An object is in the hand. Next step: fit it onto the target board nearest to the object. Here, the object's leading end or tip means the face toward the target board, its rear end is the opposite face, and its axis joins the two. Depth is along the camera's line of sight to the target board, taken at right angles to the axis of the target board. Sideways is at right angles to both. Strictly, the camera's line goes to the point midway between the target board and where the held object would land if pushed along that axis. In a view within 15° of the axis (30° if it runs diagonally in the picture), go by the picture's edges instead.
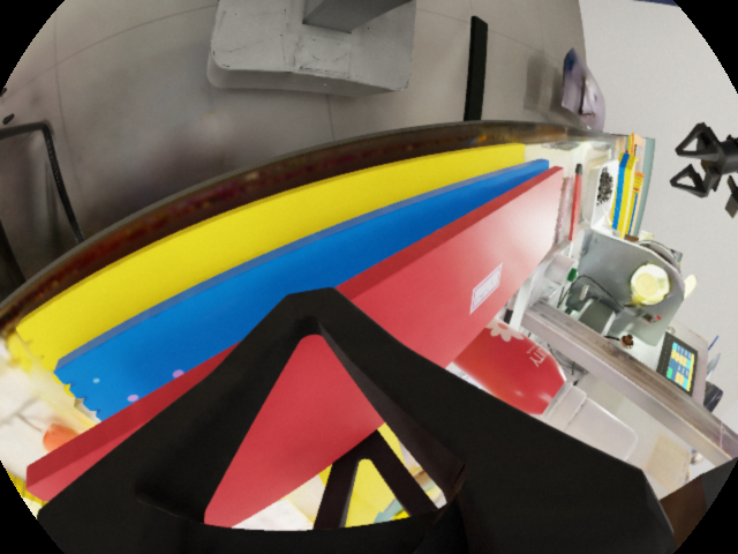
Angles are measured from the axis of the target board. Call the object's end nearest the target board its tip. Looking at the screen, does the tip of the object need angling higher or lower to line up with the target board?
Higher
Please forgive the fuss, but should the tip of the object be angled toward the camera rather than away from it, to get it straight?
No
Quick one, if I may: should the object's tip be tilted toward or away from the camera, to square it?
Away
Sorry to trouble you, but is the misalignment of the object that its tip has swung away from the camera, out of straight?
No
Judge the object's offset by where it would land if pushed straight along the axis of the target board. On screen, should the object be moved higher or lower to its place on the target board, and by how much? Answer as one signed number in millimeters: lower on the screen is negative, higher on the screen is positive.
-3.4 mm
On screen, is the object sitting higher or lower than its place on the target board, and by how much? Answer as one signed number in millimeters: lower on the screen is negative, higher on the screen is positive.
+3.4 mm
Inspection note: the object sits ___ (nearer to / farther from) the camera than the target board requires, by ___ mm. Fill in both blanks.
Farther from, 3.1 mm
